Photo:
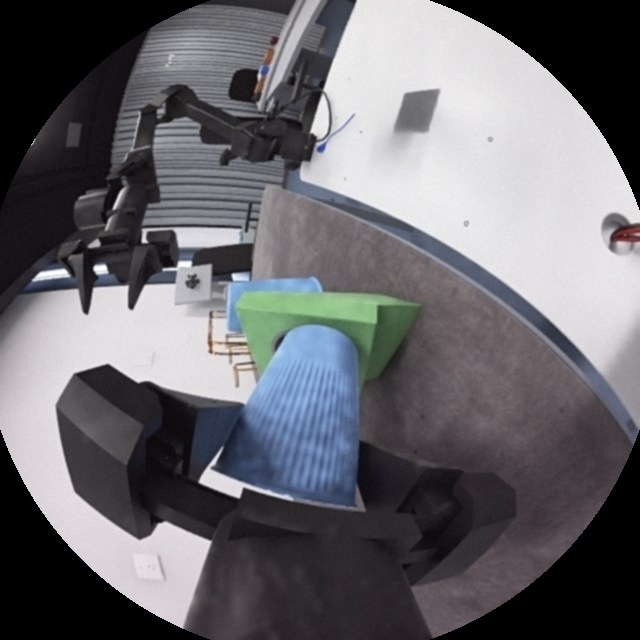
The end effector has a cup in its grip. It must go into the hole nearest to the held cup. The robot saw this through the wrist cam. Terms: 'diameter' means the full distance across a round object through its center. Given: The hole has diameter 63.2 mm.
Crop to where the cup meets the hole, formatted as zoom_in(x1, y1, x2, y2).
zoom_in(100, 220, 460, 580)
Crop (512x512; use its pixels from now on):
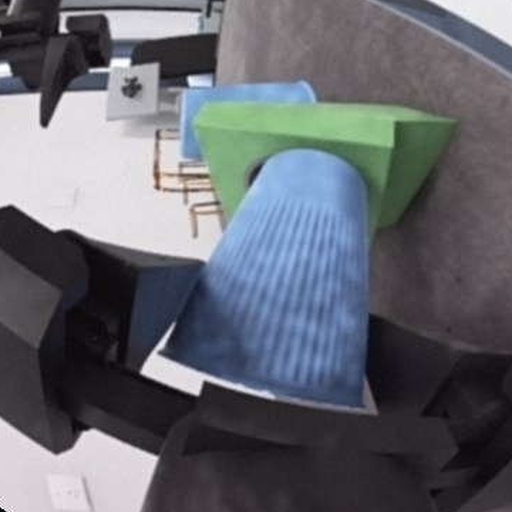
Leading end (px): (313, 185)
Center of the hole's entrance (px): (298, 195)
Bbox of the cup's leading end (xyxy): [262, 147, 366, 215]
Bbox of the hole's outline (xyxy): [248, 159, 350, 223]
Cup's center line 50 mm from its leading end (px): (291, 268)
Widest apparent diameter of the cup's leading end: 106 px
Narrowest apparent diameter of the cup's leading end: 64 px
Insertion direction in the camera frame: [0.20, -0.69, 0.70]
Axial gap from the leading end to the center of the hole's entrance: 6.7 mm
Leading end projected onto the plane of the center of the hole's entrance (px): (315, 175)
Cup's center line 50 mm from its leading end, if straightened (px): (291, 268)
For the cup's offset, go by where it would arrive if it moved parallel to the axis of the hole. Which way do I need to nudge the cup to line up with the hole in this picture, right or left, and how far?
Left, 6.9 mm
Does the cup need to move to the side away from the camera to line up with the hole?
Yes
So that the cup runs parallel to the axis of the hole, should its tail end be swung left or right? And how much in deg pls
0°
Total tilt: 0°
